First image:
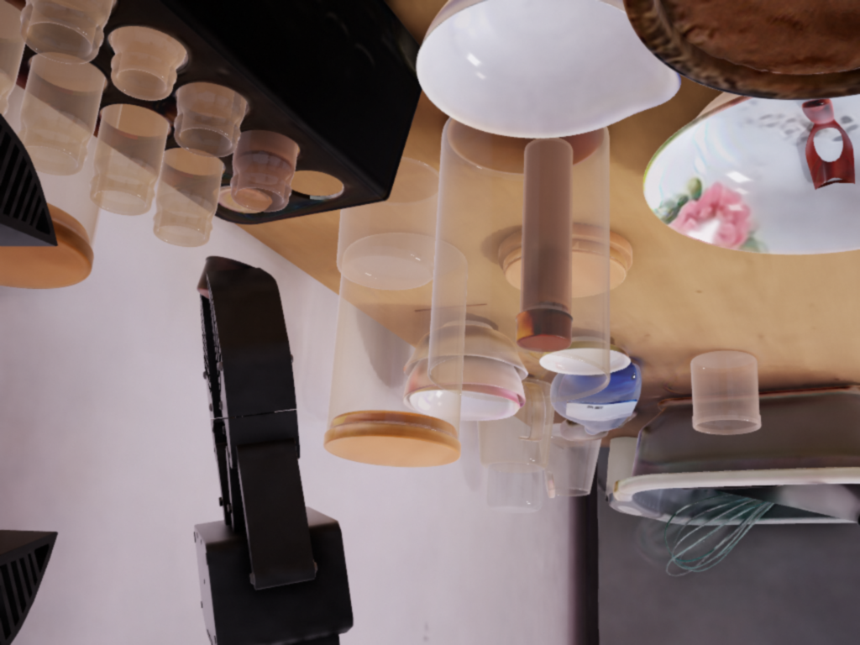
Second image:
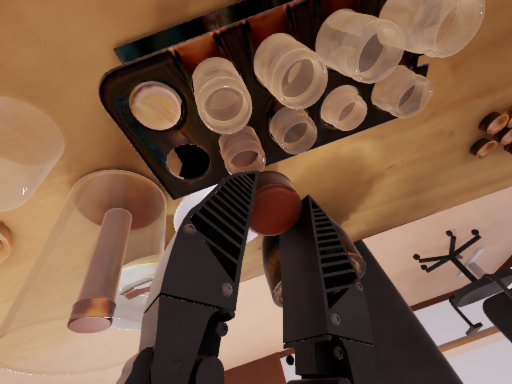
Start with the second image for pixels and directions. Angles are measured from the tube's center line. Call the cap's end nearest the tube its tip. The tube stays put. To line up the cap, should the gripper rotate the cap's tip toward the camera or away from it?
Rotate the tip 15° toward the camera.
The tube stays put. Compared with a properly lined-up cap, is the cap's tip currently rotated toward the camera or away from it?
The tip is rotated 15° away from the camera.
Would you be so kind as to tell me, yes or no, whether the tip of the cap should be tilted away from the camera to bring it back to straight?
No
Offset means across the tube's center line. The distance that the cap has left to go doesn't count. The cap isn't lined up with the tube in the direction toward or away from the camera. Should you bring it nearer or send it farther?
Farther
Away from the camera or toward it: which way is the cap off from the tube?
toward
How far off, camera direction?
2.0 mm too close to the camera.
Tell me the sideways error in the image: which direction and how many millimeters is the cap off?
Right, 4.1 mm
